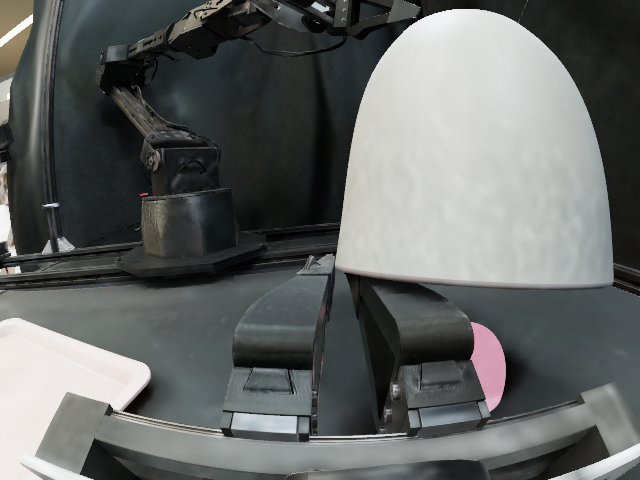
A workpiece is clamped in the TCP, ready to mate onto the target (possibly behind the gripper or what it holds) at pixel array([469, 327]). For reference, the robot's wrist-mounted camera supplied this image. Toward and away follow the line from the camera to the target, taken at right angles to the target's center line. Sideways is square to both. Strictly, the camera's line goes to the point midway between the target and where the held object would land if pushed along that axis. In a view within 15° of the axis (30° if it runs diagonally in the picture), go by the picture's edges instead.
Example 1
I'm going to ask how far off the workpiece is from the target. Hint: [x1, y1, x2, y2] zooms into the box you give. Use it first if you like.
[260, 100, 640, 480]
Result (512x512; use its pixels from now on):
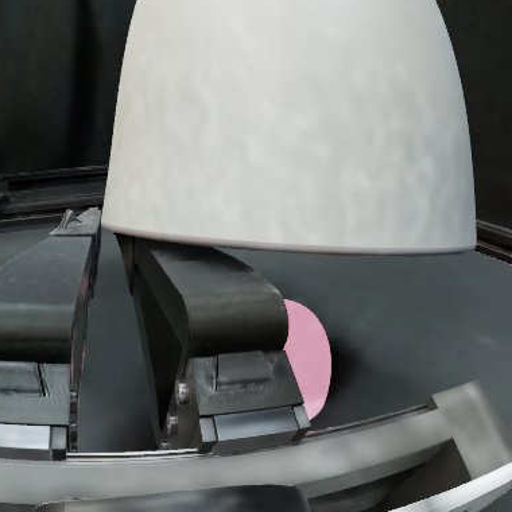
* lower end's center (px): (288, 237)
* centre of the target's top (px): (282, 307)
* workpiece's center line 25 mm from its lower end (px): (291, 161)
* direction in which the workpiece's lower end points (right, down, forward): [-0.06, 1.00, -0.03]
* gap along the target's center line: 24.1 mm
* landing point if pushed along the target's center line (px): (281, 303)

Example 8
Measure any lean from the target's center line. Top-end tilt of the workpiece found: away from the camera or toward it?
The top end is tilted 14.9° away from the camera.

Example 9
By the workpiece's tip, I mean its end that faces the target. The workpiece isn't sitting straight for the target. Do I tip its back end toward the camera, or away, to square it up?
Toward

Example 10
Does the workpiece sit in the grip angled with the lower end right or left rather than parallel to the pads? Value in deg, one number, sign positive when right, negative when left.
-2.9
